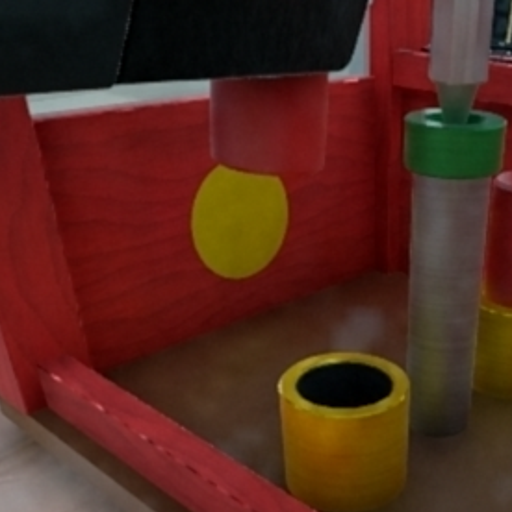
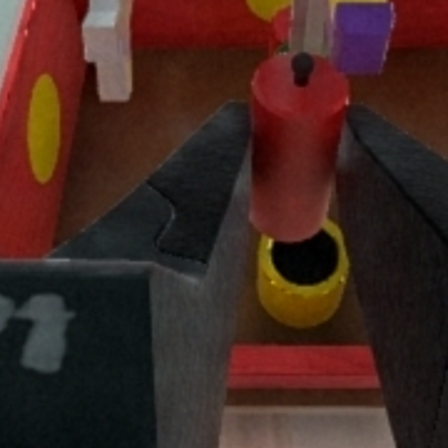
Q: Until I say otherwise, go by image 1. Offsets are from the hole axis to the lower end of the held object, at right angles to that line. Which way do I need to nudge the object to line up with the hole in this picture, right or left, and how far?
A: Right, 9.1 mm
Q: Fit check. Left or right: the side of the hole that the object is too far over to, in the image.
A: Left
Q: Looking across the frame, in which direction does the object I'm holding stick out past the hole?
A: To the left.
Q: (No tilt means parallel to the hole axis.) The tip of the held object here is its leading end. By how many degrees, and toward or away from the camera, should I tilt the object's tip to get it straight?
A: 3 degrees, away from the camera.
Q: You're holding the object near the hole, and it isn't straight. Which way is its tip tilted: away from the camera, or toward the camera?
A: toward
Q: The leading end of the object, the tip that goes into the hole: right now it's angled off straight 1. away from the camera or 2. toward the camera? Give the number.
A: 2
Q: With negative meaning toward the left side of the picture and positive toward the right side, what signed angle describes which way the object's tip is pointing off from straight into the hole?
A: -5°
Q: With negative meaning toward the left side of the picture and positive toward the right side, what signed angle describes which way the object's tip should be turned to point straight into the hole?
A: +5°
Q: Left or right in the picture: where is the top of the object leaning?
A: Right
